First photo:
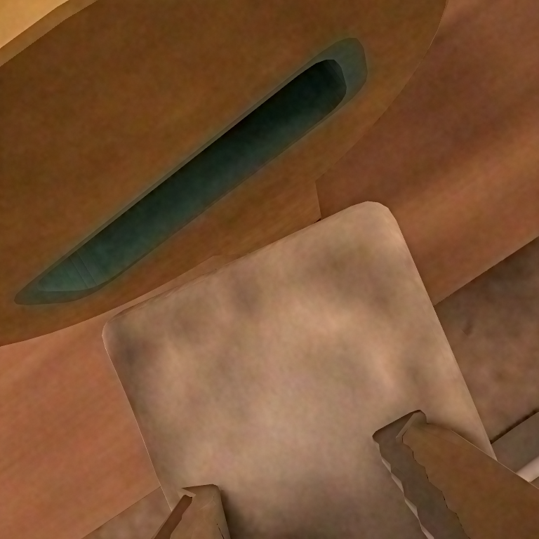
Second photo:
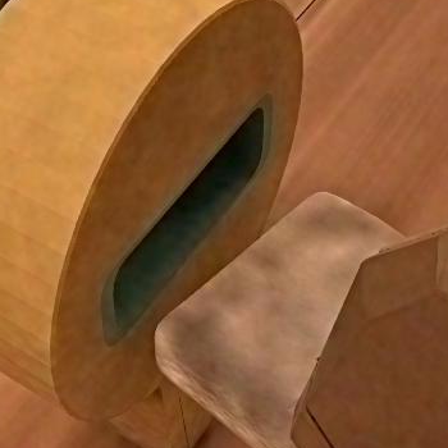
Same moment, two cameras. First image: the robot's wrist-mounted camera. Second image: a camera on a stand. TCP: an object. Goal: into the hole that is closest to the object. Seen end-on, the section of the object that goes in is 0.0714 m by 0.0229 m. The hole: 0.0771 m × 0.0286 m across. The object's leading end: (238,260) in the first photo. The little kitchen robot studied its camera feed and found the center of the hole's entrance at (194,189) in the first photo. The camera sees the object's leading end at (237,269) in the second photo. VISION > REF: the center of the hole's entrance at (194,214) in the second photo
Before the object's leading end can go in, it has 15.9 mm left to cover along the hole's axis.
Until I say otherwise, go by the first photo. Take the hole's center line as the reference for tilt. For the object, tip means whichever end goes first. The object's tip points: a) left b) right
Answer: b
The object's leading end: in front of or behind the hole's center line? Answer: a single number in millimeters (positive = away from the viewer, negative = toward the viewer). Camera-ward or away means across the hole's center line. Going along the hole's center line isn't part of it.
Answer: 10.8
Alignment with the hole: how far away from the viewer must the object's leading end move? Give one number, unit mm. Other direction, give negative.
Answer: -10.8
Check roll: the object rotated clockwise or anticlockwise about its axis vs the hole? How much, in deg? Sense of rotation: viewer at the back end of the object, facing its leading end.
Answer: anticlockwise, 2°
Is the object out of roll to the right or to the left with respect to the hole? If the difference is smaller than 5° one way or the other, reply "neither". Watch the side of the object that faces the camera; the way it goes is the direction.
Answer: neither
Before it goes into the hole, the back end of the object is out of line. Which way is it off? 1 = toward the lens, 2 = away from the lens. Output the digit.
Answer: 2
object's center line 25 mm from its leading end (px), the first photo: (280,362)
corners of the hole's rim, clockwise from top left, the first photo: (20,292), (335,46), (349,98), (96,289)
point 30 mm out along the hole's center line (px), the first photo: (271,306)
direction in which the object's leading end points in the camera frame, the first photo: [-0.38, -0.92, 0.09]
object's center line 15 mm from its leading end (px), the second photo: (279,300)
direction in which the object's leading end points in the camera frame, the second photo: [-0.67, -0.48, 0.56]
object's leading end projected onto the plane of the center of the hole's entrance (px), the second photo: (189,245)
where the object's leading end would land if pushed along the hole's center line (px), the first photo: (201,204)
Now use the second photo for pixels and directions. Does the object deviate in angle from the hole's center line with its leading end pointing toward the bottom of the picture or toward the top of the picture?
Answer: up
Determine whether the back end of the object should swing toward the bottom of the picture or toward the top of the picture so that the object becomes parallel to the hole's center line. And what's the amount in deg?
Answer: up, 10°
